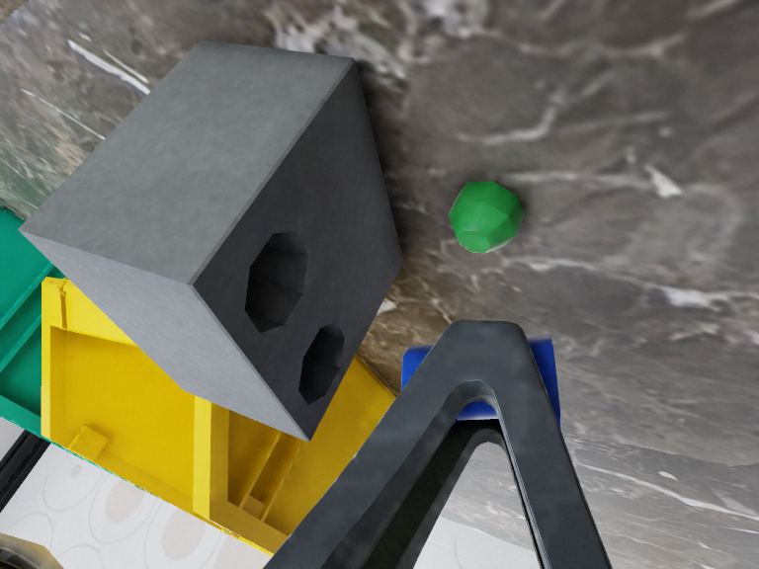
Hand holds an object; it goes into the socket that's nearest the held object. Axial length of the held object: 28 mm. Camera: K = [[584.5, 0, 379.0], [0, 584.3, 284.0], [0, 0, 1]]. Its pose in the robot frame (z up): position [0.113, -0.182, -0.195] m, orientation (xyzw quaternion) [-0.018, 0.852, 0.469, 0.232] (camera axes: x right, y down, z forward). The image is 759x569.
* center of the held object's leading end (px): [411, 391]
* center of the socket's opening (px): [322, 362]
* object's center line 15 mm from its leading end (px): [486, 387]
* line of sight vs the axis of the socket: 65 deg
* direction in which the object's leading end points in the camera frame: [-0.96, 0.10, 0.25]
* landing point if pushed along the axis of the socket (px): [313, 357]
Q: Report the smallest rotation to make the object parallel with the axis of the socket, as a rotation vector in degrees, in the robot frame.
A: [0, 21, -4]
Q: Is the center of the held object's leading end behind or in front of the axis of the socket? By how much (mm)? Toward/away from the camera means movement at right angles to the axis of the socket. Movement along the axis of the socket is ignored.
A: 5.3 mm in front
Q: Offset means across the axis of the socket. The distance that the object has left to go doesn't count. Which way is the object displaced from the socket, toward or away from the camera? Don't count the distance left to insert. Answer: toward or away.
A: toward
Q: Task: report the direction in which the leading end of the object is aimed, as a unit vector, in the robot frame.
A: [0.93, 0.07, 0.37]
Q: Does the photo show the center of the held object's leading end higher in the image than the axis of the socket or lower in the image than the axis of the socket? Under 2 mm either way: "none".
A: none
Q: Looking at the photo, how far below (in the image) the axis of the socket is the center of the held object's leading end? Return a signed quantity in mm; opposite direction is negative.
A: -0.4
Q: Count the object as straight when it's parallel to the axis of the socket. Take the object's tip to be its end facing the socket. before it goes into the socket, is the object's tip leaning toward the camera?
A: yes
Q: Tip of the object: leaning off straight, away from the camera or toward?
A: Toward
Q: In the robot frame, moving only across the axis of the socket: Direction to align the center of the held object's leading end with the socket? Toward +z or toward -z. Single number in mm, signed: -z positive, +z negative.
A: 1.4
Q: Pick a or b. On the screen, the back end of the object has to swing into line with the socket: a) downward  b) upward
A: a
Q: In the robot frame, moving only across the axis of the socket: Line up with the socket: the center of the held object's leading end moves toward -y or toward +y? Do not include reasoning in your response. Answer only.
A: +y
